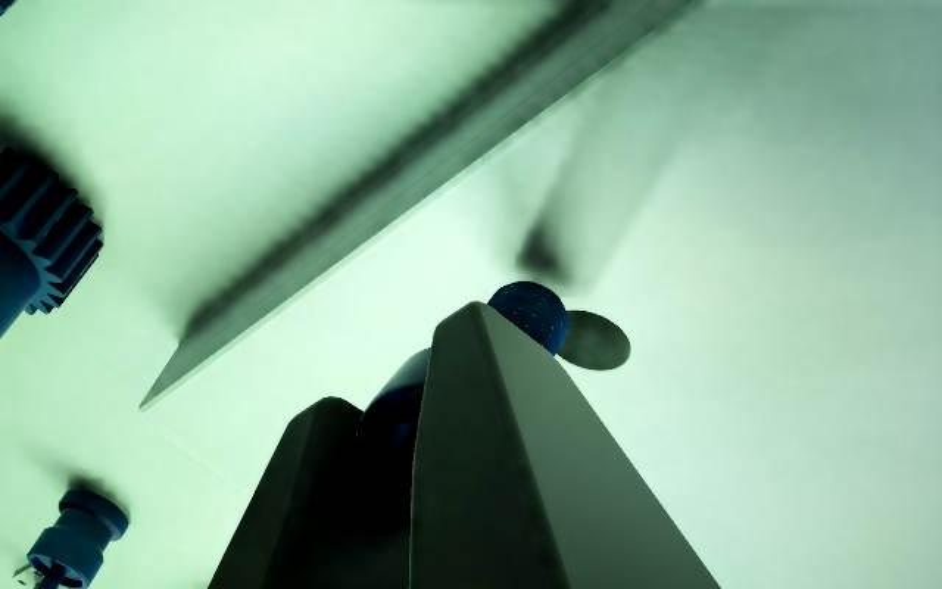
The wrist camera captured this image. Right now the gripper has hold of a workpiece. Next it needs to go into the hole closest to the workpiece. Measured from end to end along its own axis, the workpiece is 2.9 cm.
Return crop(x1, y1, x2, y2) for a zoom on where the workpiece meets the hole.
crop(330, 150, 650, 470)
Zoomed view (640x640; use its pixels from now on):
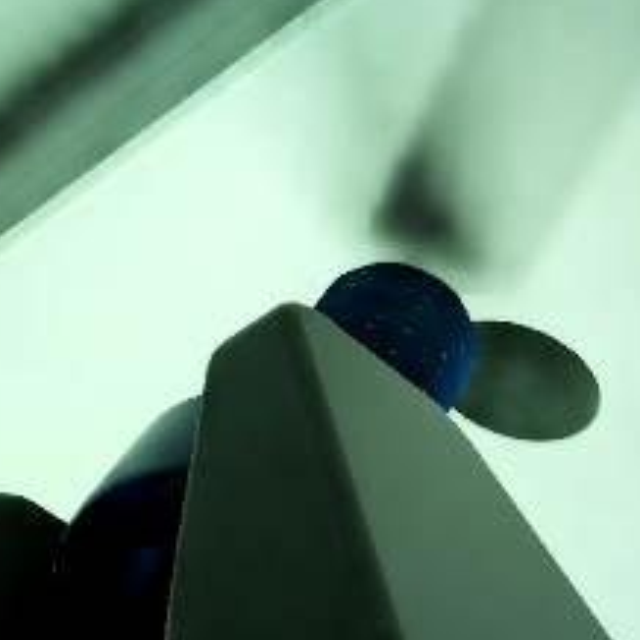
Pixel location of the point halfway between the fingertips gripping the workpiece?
(188, 490)
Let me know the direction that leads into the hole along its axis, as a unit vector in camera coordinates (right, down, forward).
[0.33, -0.71, 0.62]
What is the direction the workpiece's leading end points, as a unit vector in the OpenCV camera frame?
[0.30, -0.36, 0.88]
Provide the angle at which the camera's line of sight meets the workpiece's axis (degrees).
27.2
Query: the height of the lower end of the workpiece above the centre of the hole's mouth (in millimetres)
3.7
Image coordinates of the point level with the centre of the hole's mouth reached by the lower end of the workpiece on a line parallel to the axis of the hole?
(417, 283)
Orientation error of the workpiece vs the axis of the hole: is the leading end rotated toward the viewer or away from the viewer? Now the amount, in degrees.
25.1° away
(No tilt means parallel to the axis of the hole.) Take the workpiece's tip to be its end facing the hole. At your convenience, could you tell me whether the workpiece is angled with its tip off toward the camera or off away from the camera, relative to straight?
Away
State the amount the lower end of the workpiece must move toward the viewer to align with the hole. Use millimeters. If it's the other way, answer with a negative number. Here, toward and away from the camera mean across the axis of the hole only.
-4.8
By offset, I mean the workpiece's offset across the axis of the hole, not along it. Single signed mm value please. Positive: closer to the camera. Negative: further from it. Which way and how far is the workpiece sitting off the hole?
4.8
